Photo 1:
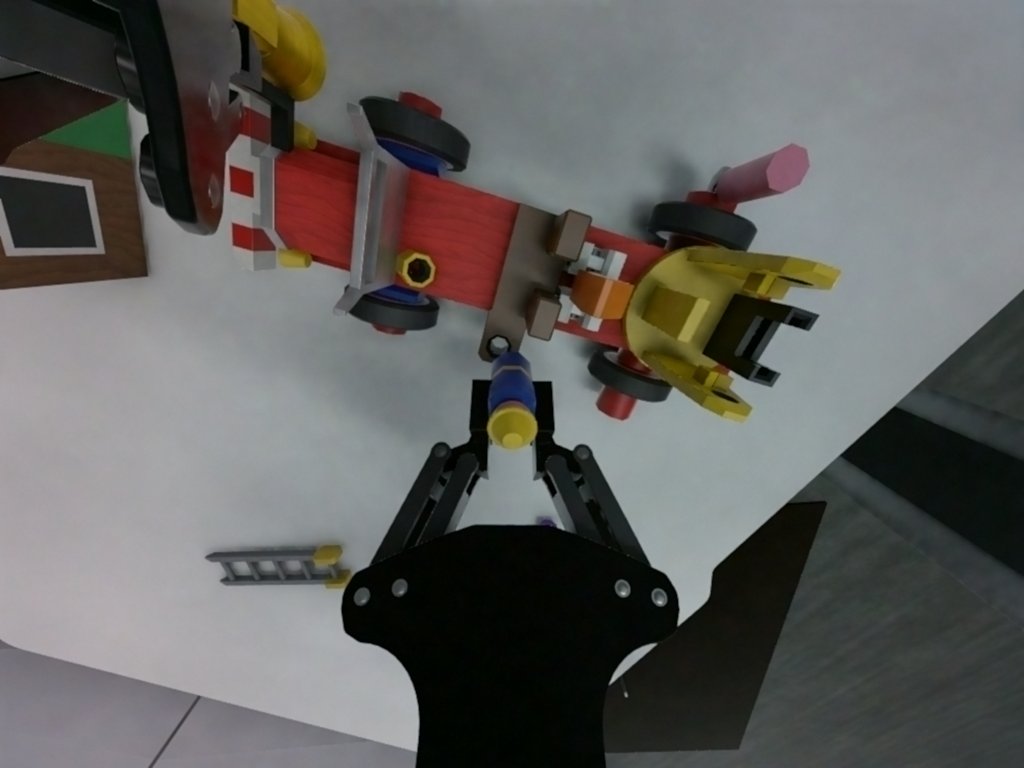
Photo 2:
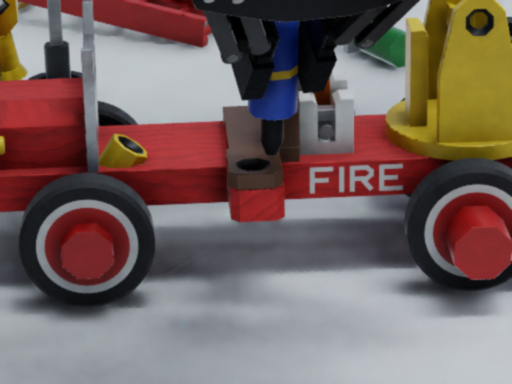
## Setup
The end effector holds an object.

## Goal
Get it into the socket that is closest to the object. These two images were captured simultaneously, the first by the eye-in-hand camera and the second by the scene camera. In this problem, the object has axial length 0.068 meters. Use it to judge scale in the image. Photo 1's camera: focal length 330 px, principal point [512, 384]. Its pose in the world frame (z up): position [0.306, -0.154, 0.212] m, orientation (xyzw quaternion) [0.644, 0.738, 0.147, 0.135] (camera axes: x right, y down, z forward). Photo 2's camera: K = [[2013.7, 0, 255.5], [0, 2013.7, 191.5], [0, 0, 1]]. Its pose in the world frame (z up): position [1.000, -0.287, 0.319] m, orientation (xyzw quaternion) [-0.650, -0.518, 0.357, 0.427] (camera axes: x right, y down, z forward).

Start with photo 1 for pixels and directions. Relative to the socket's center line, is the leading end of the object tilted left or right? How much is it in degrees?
1° left
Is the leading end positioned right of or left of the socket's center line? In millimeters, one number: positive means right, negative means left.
6.3
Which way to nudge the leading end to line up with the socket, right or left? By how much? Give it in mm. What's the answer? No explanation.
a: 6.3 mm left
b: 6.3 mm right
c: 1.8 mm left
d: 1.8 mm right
a
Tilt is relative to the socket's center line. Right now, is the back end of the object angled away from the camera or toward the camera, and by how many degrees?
Away from the camera, 3 degrees
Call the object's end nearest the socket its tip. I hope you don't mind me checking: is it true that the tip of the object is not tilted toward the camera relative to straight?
No
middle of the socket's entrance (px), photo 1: [498, 347]
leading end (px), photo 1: [511, 355]
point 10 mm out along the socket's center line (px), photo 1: [497, 353]
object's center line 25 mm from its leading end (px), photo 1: [511, 378]
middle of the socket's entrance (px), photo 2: [253, 164]
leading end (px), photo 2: [271, 153]
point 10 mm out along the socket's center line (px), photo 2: [252, 138]
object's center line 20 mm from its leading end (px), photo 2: [272, 100]
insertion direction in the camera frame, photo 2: [0.02, 0.92, 0.38]
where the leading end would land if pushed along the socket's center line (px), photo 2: [271, 164]
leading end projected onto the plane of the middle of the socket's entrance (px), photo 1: [511, 352]
